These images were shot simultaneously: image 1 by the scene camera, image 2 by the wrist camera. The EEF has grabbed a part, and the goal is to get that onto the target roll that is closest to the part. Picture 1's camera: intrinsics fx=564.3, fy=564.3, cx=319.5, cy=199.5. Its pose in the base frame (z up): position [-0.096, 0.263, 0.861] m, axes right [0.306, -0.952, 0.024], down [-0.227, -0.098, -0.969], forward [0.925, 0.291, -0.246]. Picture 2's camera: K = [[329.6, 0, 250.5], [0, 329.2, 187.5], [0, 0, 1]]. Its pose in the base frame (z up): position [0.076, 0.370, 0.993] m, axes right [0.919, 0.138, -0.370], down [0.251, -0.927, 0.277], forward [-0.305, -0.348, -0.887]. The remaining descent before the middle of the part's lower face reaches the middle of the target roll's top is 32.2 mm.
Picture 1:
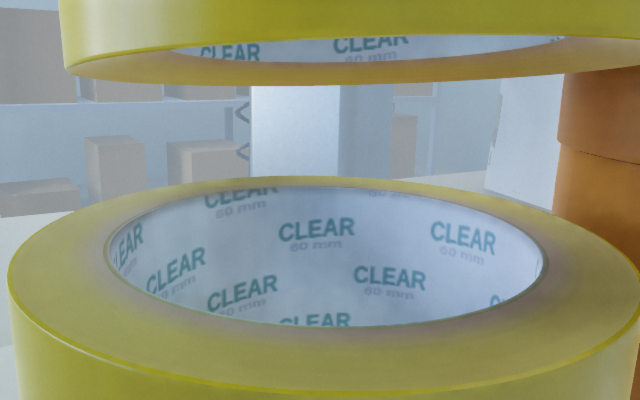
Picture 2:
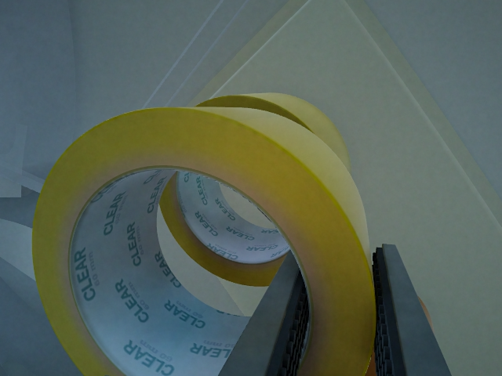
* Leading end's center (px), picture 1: x=364, y=72
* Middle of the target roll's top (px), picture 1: x=325, y=232
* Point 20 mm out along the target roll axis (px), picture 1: x=328, y=136
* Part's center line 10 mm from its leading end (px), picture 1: x=364, y=25
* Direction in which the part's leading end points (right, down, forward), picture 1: [0.02, 0.99, 0.15]
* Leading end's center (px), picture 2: x=238, y=232
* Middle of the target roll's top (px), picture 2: x=238, y=198
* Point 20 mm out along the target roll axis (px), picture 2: x=222, y=209
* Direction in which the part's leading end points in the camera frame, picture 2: [0.29, -0.23, 0.93]
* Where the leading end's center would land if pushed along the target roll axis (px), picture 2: x=261, y=210
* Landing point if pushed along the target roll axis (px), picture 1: x=358, y=215
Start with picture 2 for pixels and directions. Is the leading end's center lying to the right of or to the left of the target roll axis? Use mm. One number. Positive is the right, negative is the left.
15
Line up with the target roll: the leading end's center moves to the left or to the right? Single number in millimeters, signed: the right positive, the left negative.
-15
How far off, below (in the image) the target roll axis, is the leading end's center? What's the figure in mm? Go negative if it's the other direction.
5
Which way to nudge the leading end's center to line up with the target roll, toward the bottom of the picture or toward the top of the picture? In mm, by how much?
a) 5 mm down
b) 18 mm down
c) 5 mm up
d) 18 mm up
c
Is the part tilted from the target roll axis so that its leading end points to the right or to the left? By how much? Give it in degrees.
4.9° left
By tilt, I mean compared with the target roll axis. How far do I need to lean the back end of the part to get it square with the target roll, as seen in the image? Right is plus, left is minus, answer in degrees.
-4.9°
